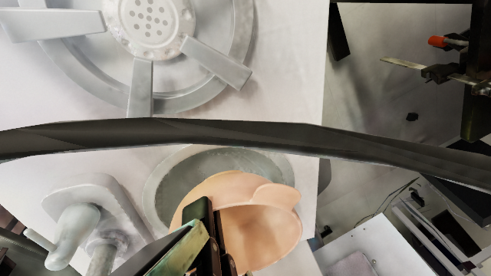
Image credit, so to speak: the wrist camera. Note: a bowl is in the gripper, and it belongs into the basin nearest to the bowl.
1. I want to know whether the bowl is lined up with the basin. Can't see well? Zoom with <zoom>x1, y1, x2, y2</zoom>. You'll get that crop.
<zoom>110, 26, 360, 276</zoom>
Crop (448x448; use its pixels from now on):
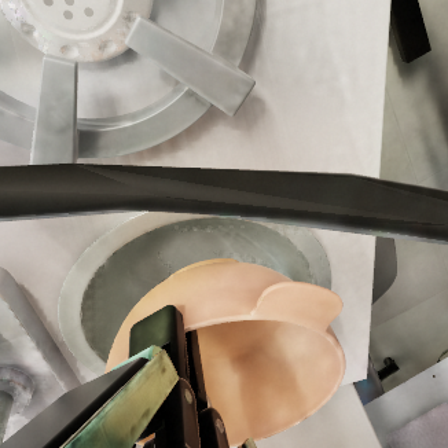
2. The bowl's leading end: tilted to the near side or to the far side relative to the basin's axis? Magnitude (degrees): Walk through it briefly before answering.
If it were straight, the bowl would be seen about 47° from end-on
It's seen about 52° from end-on
Its back end leans 52 - 47 = 5° to the far side, so its leading end points to the near side
Answer: 5 deg to the near side
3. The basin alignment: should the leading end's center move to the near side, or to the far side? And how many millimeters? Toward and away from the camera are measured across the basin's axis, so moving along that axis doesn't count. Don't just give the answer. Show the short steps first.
Leading end at [215, 302], basin at [204, 312]
Gap along the axis ≈ 5.2 mm
Pushed straight in, it lands at [214, 296]
Its miss has a component of 13.4 px to the near side
Scale that way ≈ 1.14 px/mm
Offset = 13.4 / 1.14 = 11.8 mm
Answer: 11.8 mm to the far side
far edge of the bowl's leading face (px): [221, 339]
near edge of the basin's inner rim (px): [187, 219]
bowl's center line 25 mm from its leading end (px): [221, 339]
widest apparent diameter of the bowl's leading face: 126 px
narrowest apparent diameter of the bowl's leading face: 81 px
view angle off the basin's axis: 48 deg
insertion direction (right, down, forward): [-0.20, -0.54, 0.82]
